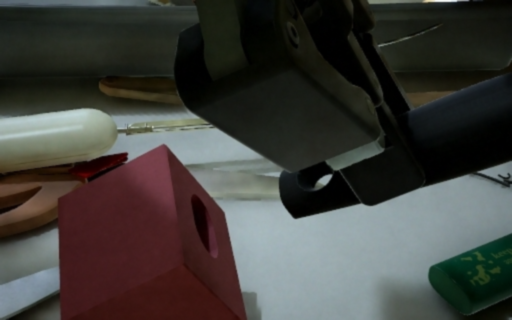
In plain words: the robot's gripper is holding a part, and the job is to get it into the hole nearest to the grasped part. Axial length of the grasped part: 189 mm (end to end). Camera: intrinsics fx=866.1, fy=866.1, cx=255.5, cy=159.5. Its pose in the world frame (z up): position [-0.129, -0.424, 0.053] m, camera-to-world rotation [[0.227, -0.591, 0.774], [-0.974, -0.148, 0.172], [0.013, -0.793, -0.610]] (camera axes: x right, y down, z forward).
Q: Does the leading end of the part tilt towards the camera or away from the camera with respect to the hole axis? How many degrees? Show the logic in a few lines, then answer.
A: If it were straight, the part would be seen about 79° from end-on
It's seen about 72° from end-on
Its tail end leans 79 - 72 = 7° towards the camera, so its leading end points away from the camera
Answer: 7 deg away

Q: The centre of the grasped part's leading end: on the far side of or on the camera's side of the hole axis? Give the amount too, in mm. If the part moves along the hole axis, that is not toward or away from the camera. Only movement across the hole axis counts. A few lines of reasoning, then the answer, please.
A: Leading end at (284, 195), hole at (204, 225)
Gap along the axis ≈ 27.3 mm
Pushed straight in, it lands at (215, 229)
Its miss has a component of 8.1 px away from the camera
Scale that way ≈ 0.82 px/mm
Offset = 8.1 / 0.82 = 9.9 mm
Answer: 9.9 mm to the far side

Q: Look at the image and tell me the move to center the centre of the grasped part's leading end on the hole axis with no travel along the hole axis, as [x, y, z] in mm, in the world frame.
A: [-6.9, 1.8, 7.4]

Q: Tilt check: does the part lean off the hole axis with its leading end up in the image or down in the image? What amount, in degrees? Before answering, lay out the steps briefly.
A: Leading end at (284, 195)
50 mm back along its center line: (424, 145)
If it were straight, that would be at (418, 130)
The difference has a component of 16.2 px down in the image
At about 3.08 px/mm, that's 16.2 / 3.08 = 5.3 mm
Its tail end leans asin(5.3 / 50) = 6° that way, so its leading end points up in the image
Answer: 6 deg up

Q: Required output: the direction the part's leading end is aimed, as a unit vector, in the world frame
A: [-0.15, 0.87, -0.47]

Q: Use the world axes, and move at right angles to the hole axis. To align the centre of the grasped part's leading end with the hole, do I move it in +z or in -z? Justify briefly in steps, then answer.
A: Move down in the image ≈ -2.8 mm, along [-0.47, -0.57, -0.68]
Move away from the camera ≈ -9.9 mm, along [0.83, -0.02, -0.56]
z: -2.8 × -0.68 + -9.9 × -0.56 = 7.4 mm
Answer: +z

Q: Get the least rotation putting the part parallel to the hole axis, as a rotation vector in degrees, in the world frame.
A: [-2, 4, 8]
